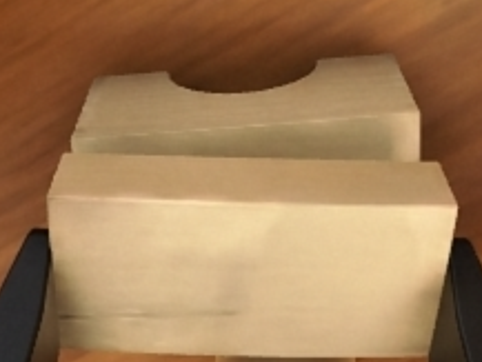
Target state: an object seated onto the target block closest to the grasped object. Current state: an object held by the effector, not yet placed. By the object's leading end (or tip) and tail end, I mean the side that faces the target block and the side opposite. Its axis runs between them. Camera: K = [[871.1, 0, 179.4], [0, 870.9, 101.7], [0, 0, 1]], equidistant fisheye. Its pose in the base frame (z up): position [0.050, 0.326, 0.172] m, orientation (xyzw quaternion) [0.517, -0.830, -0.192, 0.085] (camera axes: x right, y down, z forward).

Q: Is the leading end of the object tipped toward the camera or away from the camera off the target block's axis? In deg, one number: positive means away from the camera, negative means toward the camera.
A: 0
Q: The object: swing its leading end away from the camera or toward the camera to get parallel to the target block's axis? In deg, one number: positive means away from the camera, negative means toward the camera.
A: 0
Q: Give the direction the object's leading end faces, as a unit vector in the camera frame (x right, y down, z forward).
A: [0.05, -0.41, 0.91]
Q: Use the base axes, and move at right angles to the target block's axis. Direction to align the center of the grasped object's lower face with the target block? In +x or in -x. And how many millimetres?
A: 0.6 mm -x
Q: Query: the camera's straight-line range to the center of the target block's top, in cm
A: 15.5 cm
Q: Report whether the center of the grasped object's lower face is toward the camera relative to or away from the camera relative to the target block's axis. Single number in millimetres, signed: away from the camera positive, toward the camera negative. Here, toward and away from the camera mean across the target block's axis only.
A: -0.5
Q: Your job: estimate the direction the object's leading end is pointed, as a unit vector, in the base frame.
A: [0.01, 0.01, -1.00]
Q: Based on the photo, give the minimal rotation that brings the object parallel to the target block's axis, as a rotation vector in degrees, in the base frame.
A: [0, 0, 0]
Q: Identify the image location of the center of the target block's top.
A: [250, 201]
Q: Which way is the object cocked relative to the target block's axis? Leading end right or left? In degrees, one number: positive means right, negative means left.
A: 0
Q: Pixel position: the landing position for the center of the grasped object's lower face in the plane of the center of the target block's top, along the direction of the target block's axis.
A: [248, 198]
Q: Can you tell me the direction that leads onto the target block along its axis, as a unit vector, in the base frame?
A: [0.00, 0.00, -1.00]
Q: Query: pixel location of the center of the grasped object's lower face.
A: [248, 234]
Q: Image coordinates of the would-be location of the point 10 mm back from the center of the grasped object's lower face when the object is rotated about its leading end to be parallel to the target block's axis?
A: [249, 269]
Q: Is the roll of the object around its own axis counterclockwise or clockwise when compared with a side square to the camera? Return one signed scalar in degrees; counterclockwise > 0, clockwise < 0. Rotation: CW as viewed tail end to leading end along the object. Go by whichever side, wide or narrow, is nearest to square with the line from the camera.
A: -4
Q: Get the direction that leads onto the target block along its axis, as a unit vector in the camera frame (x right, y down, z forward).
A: [0.06, -0.41, 0.91]
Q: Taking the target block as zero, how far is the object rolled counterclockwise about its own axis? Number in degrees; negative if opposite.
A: -7
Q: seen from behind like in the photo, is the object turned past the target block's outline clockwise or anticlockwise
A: clockwise
